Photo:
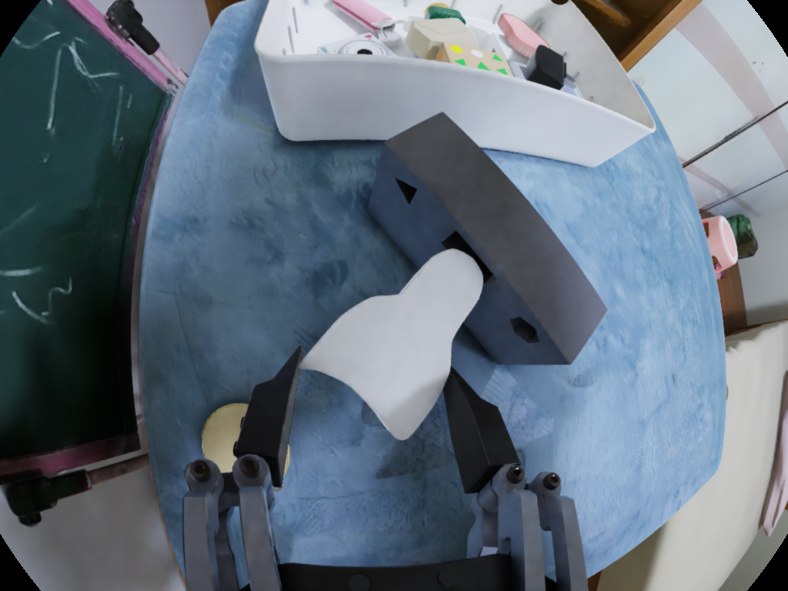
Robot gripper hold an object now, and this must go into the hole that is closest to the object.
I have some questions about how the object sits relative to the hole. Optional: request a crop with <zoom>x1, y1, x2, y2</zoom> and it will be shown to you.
<zoom>280, 170, 600, 490</zoom>
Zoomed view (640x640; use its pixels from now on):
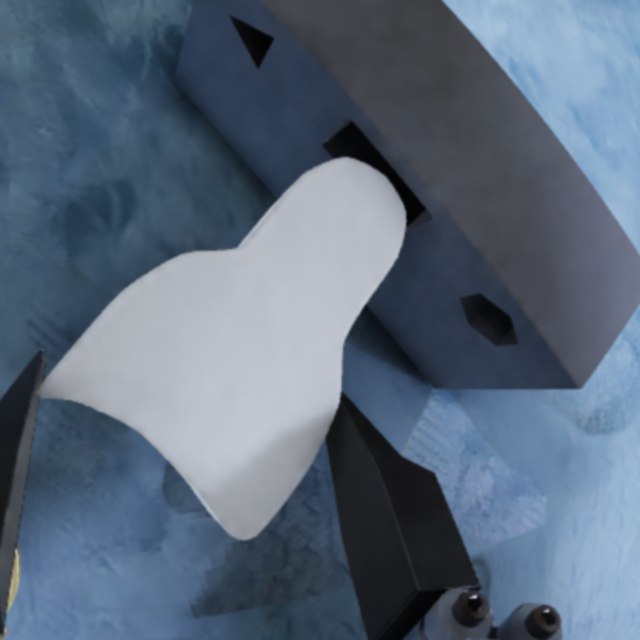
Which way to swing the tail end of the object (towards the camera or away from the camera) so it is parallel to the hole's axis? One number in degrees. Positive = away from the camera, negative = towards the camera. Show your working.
If it were straight, the object would be seen about 61° from end-on
It's seen about 60° from end-on
Its tail end leans 61 - 60 = 1° towards the camera, so its leading end points away from the camera
Answer: +1
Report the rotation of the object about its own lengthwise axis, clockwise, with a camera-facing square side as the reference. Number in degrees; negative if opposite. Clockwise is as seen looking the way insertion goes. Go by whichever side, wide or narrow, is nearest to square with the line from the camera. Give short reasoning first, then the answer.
Across its leading end, its midline runs from (351, 168) to (387, 202)
Square to the camera, that would run from (350, 170) to (389, 201)
So it's rolled about 7° clockwise
Answer: +7
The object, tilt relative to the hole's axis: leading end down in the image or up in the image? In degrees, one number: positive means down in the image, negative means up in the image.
-8
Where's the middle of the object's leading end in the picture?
(369, 185)
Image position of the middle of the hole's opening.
(375, 179)
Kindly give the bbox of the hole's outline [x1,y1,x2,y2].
[321, 116, 434, 235]
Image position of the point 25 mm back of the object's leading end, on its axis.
(310, 259)
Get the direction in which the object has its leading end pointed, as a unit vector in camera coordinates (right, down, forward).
[0.63, -0.72, 0.30]
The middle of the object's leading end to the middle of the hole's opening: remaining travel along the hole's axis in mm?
2.5 mm
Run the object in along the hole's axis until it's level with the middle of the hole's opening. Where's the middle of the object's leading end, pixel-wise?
(376, 179)
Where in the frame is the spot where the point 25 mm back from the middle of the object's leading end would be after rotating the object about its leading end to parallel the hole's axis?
(298, 248)
